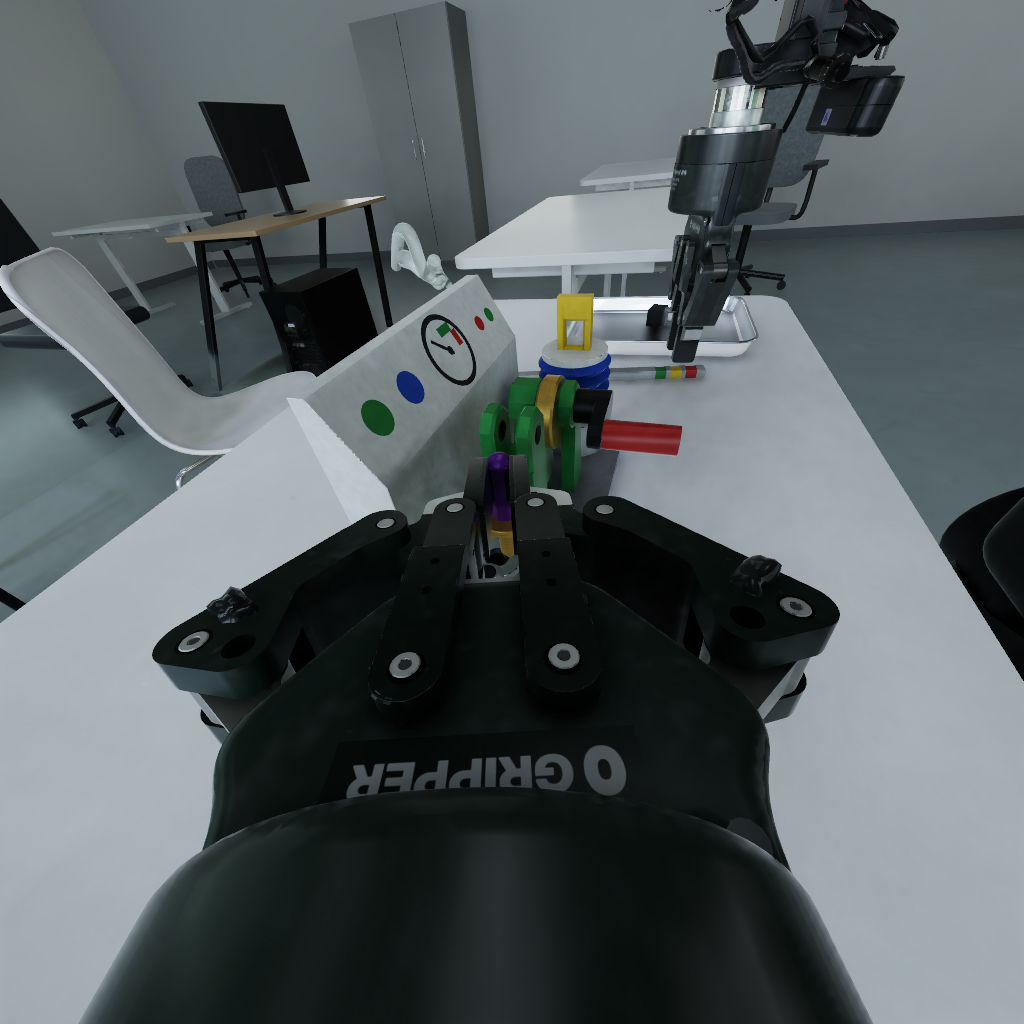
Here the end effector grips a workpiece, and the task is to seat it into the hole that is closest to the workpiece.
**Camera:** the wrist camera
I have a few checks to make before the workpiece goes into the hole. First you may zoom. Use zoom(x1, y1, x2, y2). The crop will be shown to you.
zoom(450, 500, 570, 620)
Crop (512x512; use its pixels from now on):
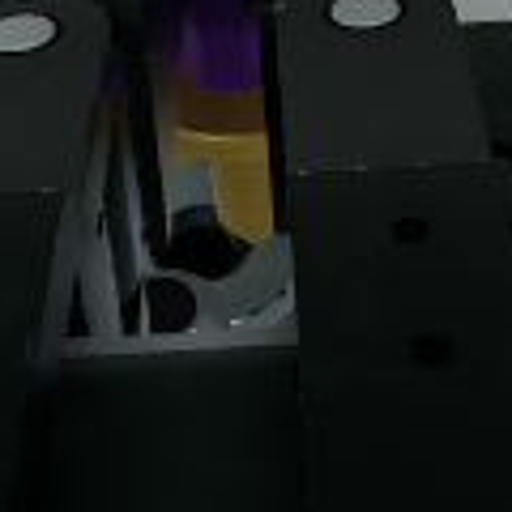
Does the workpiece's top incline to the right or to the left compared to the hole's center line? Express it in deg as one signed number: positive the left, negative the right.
-0.9
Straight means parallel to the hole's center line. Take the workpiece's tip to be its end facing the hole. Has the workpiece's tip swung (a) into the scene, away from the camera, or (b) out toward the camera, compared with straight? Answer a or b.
a
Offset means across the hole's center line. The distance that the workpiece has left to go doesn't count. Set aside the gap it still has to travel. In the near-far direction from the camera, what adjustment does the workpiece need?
Move it farther from the camera.
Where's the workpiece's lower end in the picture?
(254, 225)
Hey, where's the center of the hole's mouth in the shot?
(200, 243)
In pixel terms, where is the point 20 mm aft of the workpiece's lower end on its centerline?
(240, 103)
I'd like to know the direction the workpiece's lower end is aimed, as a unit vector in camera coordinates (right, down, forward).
[0.07, 0.71, 0.70]
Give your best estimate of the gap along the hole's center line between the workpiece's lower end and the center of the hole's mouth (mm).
11.4
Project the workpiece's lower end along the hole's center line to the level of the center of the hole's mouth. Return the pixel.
(264, 289)
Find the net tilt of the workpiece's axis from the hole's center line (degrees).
2.3
